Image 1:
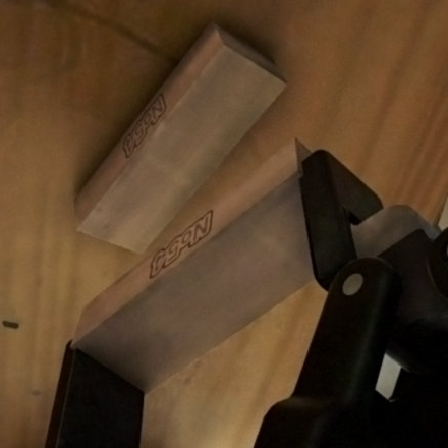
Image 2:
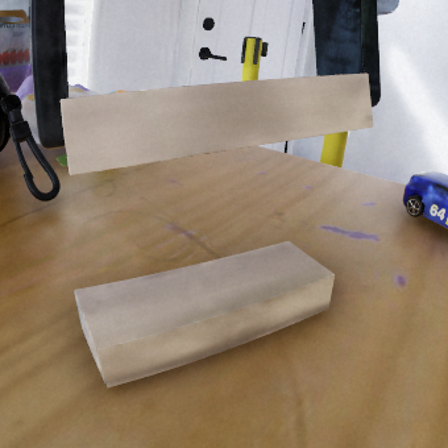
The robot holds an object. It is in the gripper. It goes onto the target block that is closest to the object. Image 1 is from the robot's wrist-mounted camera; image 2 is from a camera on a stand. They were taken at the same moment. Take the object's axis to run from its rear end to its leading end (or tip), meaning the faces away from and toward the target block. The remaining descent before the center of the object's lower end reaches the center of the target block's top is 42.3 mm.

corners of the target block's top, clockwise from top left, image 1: [224, 41], [290, 83], [141, 255], [74, 230]
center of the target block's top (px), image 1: [178, 159]
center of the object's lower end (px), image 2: [224, 146]
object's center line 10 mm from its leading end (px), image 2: [219, 105]

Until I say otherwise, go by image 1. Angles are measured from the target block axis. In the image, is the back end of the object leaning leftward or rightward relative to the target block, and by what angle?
Leftward, 14°

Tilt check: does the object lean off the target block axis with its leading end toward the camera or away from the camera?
away
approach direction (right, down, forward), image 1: [-0.24, -0.61, 0.76]
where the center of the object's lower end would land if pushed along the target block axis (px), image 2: [217, 287]
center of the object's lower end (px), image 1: [215, 257]
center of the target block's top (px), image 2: [211, 286]
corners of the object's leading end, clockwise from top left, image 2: [71, 165], [322, 127], [374, 127], [69, 176]
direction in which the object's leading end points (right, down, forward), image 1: [0.03, -0.52, 0.85]
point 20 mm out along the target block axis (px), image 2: [212, 225]

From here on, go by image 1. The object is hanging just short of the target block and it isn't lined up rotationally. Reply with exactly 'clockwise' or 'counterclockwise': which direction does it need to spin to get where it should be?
counterclockwise

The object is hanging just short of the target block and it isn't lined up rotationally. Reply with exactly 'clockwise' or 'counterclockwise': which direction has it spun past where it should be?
clockwise
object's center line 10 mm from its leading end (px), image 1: [212, 284]
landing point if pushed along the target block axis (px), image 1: [184, 157]
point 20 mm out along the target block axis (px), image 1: [191, 202]
